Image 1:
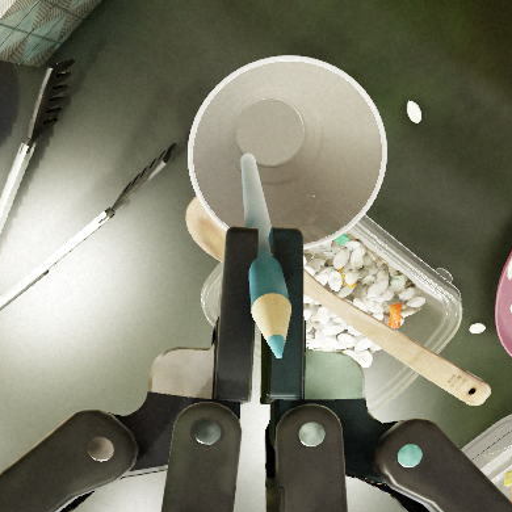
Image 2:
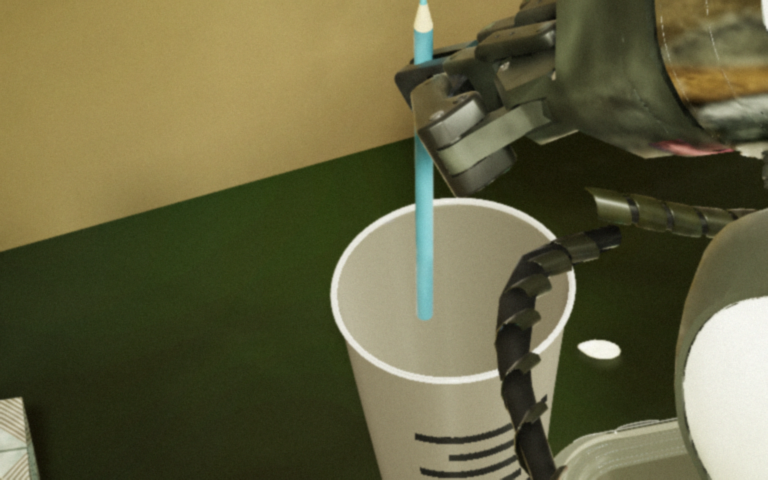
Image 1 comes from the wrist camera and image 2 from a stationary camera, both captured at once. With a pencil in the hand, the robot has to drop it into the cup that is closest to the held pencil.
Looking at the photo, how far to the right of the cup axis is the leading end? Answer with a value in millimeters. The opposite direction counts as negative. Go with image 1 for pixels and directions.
-20.1

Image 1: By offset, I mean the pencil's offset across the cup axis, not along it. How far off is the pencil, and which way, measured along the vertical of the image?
1.4 mm toward the bottom

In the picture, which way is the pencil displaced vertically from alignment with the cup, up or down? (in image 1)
Down

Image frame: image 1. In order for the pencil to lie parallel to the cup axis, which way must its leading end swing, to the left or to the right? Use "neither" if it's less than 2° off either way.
neither

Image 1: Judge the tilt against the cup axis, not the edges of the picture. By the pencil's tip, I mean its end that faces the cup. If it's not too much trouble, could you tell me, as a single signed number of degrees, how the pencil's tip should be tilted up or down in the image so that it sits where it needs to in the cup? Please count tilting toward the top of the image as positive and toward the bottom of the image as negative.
-3°

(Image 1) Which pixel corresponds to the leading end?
(247, 159)

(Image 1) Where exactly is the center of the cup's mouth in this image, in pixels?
(289, 155)

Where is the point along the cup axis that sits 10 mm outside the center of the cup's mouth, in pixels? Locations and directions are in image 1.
(291, 158)

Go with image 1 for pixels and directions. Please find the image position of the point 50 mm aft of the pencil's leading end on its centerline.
(251, 181)

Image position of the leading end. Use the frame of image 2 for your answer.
(424, 315)

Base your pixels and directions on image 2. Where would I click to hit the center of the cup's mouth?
(452, 286)

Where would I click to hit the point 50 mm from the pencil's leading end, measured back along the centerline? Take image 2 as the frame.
(424, 231)

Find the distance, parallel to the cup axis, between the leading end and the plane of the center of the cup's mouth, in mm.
2.4 mm

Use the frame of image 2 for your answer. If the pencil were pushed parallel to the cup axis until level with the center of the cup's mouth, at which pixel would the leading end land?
(425, 319)

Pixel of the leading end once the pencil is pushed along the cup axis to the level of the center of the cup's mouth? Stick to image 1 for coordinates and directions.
(247, 159)

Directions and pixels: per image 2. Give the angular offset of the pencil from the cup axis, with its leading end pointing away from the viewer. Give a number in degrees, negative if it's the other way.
1
